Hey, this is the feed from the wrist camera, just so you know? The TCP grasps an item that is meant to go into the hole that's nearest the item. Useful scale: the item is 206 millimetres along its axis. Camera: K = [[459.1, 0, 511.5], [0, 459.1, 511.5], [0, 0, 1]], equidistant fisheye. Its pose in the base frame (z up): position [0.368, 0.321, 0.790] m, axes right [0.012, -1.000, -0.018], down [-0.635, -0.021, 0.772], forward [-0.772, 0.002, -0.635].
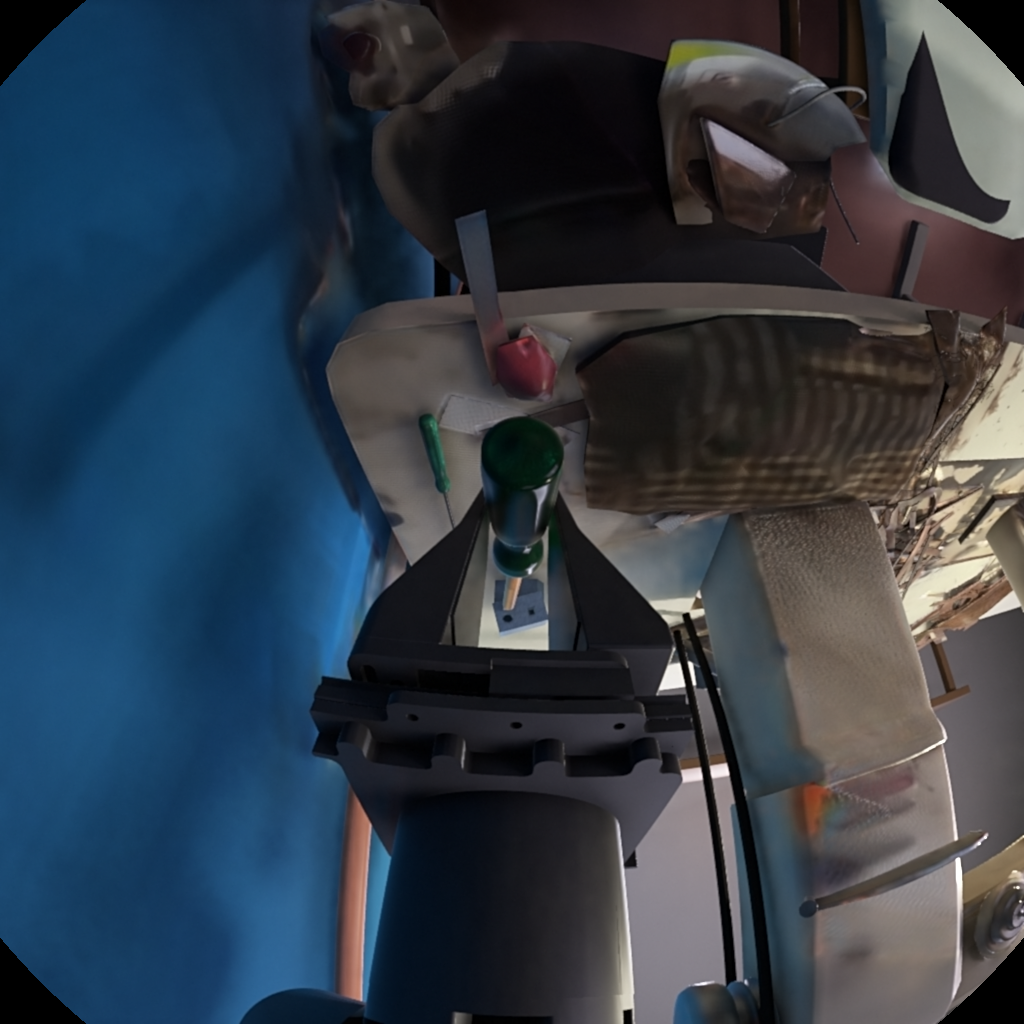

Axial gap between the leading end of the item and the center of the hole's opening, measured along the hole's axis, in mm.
Can't tell exactly when looking along the axis: probably 0 to 30 mm. A side view would settle it.
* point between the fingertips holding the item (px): (522, 502)

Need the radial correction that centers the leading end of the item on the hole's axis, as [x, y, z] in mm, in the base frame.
[-1.9, 0.0, 5.2]

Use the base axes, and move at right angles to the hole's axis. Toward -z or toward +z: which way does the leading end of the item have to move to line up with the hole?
+z

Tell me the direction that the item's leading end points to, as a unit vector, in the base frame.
[-0.96, 0.01, -0.26]
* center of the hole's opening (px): (507, 617)
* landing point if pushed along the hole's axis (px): (507, 609)
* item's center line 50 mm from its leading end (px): (508, 590)

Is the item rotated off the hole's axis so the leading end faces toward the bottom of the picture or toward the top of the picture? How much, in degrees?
down, 4°

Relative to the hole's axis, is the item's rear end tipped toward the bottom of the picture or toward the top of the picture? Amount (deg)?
up, 4°
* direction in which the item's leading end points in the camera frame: [-0.02, 0.41, 0.91]
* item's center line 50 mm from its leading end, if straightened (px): (507, 597)
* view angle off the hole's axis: 6°

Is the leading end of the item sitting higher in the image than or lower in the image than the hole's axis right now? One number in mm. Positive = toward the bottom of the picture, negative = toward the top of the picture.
-5.5

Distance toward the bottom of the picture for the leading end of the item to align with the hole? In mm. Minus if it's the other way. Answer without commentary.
+5.5
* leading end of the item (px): (507, 608)
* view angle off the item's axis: 12°

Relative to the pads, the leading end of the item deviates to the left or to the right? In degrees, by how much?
left, 1°

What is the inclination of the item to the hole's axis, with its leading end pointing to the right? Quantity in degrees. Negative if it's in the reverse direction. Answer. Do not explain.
-1

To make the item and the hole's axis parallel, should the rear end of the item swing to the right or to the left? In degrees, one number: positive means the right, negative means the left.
-1
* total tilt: 4°
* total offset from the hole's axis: 5.5 mm
